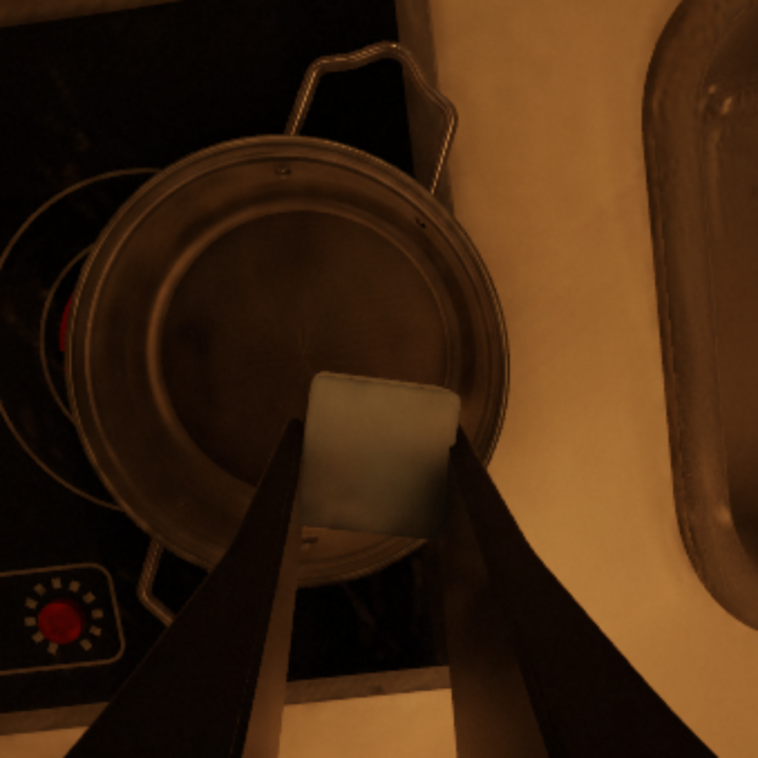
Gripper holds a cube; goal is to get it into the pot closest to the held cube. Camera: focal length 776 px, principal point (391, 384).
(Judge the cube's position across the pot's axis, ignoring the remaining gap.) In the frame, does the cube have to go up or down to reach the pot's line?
It has to go up in the frame.
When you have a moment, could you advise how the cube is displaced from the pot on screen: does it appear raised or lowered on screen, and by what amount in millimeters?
Lowered, 10 mm
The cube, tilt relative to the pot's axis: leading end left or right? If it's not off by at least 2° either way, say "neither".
Left
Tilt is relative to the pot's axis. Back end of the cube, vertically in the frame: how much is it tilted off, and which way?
5°, up
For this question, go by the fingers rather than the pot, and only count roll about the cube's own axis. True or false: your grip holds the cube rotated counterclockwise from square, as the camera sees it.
False
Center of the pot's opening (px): (284, 371)
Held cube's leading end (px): (372, 441)
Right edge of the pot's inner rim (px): (505, 371)
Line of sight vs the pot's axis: 12°
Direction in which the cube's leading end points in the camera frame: [-0.07, -0.06, 1.00]
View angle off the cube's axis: 8°
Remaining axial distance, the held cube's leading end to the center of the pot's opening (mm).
Unclear from nearly end-on: probably 12 to 30 mm. A side view would settle it.
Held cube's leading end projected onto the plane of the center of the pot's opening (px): (378, 414)
